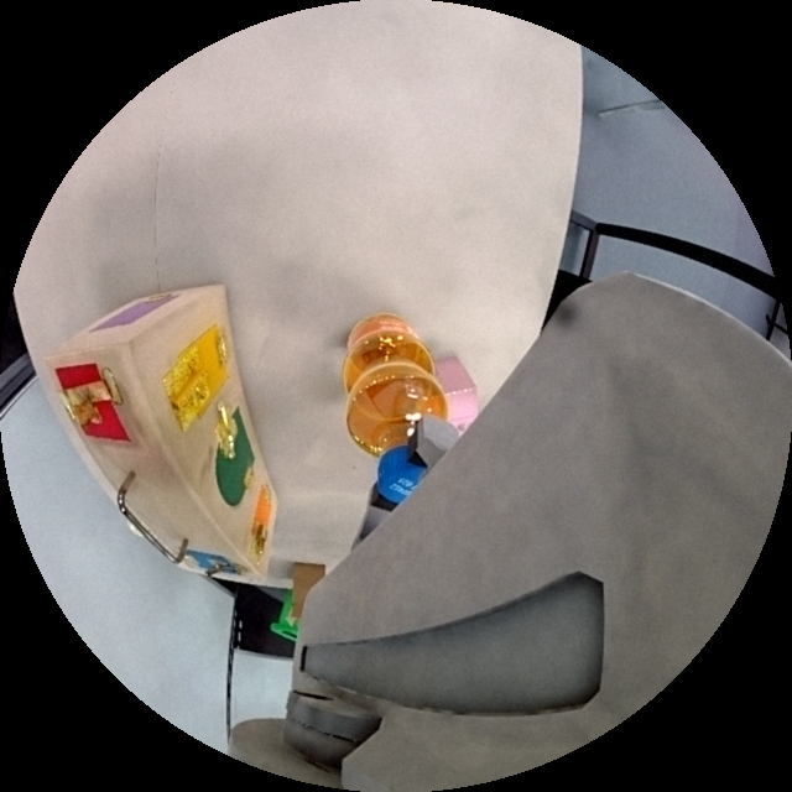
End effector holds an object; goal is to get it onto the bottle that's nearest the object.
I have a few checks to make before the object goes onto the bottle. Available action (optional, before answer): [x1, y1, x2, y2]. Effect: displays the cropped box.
[350, 400, 480, 530]
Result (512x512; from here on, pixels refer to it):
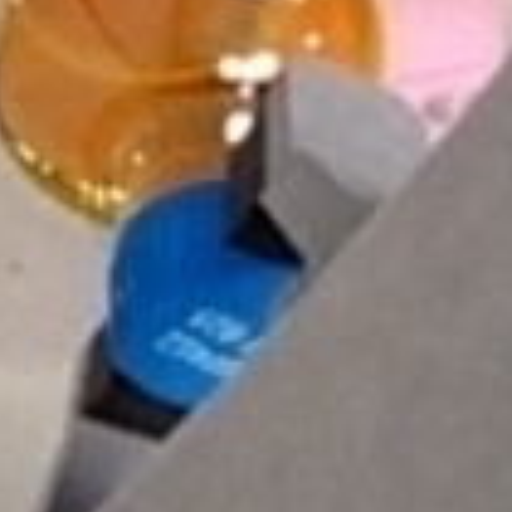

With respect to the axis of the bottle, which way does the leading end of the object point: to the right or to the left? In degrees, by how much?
Right, 6°

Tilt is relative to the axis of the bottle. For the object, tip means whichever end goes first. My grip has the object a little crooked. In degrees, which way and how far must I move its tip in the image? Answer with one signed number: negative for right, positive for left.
6°

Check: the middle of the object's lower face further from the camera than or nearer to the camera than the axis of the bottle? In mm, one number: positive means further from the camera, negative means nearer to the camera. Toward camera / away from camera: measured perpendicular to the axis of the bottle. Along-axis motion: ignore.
0.2

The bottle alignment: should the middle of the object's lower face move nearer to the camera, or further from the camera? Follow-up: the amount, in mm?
Nearer, 0.2 mm
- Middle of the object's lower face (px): (227, 255)
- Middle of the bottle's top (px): (219, 228)
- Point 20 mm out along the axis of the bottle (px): (246, 358)
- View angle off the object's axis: 49°
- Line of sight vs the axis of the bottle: 48°
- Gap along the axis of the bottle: 4.4 mm
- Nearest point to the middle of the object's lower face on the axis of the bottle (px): (224, 254)
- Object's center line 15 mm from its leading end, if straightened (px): (248, 355)
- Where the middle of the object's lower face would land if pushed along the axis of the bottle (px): (222, 229)
